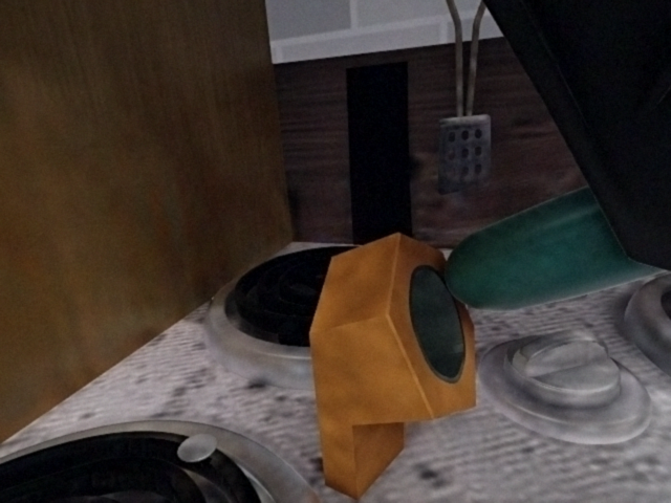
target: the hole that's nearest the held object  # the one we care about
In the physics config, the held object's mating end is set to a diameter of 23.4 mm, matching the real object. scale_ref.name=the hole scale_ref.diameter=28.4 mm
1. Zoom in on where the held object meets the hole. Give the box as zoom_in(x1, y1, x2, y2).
zoom_in(351, 120, 671, 440)
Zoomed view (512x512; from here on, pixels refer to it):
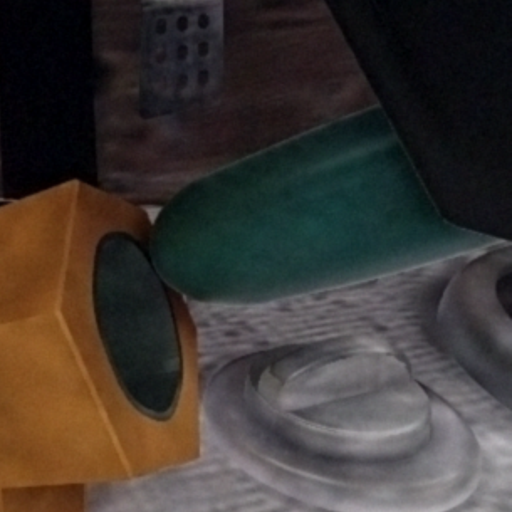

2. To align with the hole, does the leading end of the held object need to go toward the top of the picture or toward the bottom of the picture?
Down
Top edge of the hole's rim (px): [117, 237]

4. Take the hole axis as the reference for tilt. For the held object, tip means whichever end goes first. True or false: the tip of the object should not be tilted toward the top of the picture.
False

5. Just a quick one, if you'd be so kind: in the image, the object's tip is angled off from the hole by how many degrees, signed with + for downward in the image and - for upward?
+3°
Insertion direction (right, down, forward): [-0.77, 0.29, 0.56]

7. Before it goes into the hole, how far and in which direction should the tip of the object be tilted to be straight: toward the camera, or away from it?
2° toward the camera

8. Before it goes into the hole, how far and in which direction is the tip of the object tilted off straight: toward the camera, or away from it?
2° away from the camera
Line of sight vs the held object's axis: 67 deg
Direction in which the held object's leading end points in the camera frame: [-0.74, 0.35, 0.58]
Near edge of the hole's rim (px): [103, 334]

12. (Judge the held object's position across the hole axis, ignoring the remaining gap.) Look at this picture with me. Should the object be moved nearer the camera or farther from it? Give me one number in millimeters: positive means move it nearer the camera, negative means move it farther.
+12 mm

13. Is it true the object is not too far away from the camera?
No
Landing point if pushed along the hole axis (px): [152, 262]
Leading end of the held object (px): [156, 261]
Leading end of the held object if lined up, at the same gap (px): [145, 321]
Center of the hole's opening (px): [141, 321]
